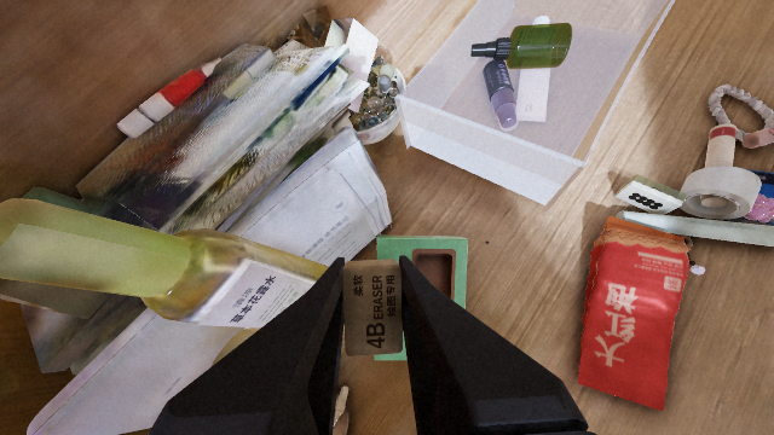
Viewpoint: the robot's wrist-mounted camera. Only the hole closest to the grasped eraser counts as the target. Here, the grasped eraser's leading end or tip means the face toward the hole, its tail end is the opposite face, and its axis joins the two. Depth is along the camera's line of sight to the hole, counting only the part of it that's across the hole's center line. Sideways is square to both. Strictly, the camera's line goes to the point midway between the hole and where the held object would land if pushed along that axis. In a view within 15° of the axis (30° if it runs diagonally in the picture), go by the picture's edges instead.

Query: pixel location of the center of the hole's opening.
(433, 282)
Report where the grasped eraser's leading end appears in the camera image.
(372, 299)
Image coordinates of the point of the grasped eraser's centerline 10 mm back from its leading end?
(372, 308)
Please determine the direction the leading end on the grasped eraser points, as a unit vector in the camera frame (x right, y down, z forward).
[-0.06, -0.05, 1.00]
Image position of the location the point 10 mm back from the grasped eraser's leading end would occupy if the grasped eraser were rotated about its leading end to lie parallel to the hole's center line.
(372, 308)
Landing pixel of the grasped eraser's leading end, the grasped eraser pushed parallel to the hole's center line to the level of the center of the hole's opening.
(373, 270)
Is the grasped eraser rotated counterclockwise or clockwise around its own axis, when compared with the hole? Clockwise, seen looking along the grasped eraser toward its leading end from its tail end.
counterclockwise
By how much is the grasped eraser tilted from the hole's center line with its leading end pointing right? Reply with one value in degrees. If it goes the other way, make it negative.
-0.6
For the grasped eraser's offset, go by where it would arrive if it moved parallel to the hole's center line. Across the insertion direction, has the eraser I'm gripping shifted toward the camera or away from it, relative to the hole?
It has shifted toward the camera.
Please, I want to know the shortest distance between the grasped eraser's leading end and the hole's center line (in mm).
42.1
